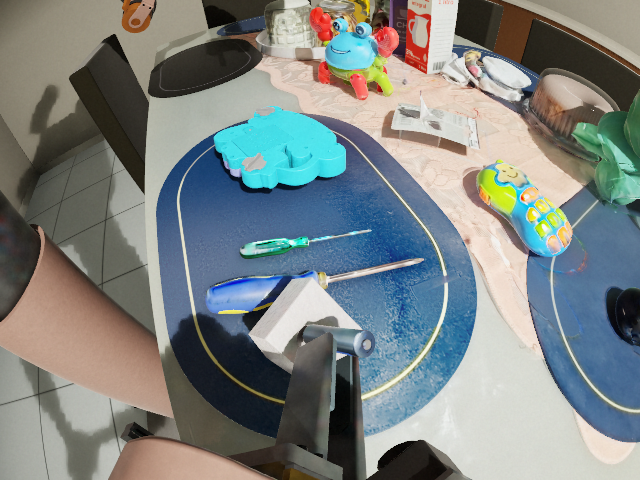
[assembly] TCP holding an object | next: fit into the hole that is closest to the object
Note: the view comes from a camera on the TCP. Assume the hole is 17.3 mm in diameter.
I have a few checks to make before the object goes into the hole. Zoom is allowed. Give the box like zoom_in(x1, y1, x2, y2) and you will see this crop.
zoom_in(270, 280, 370, 380)
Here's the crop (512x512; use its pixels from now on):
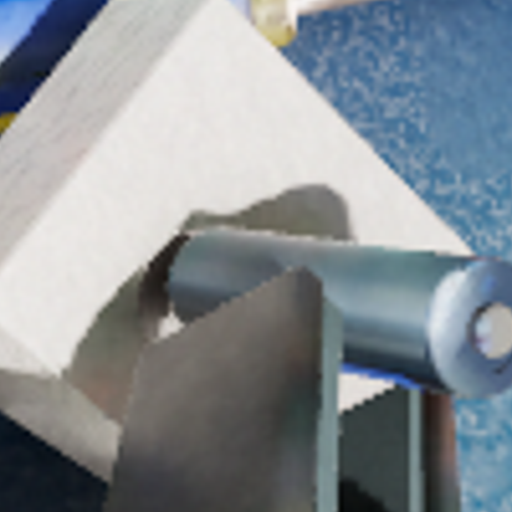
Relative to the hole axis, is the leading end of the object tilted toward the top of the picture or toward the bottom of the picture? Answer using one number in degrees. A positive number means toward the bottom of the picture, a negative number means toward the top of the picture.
0
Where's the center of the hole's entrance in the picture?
[200, 299]
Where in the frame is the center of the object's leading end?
[215, 284]
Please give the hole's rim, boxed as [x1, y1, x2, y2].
[138, 229, 259, 368]
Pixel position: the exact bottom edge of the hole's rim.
[186, 367]
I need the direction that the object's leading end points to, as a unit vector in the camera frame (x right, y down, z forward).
[-0.55, 0.16, 0.82]
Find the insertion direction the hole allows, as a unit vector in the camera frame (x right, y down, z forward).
[-0.55, 0.16, 0.82]
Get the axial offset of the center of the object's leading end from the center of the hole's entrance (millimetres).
2.8
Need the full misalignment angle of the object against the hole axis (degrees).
1
